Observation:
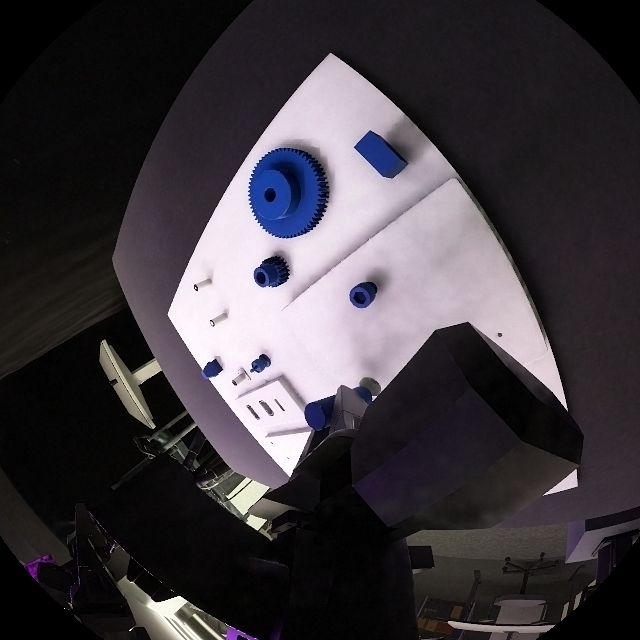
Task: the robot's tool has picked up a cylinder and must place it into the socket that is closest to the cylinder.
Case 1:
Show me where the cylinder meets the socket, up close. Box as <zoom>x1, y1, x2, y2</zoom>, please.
<zoom>270, 350, 410, 490</zoom>
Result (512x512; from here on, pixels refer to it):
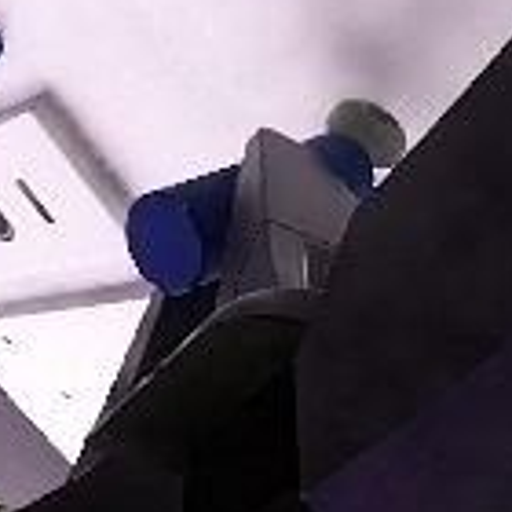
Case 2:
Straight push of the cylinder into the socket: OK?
Not yet. Tilt the cylinder's rear end 18° to the right and 18° further from the camera, pivoting on its leading end. Then slide it straight in.
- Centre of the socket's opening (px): x=365, y=135
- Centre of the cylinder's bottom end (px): x=338, y=173
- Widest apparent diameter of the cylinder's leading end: 85 px
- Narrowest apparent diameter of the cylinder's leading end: 71 px
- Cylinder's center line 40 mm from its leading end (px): x=202, y=228
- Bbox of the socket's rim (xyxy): [326, 99, 405, 168]
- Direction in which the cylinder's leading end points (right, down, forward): [0.65, 0.01, 0.76]
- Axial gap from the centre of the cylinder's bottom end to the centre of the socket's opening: 12 mm
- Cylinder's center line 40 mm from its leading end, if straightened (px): x=232, y=324
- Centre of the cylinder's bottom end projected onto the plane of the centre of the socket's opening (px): x=364, y=133
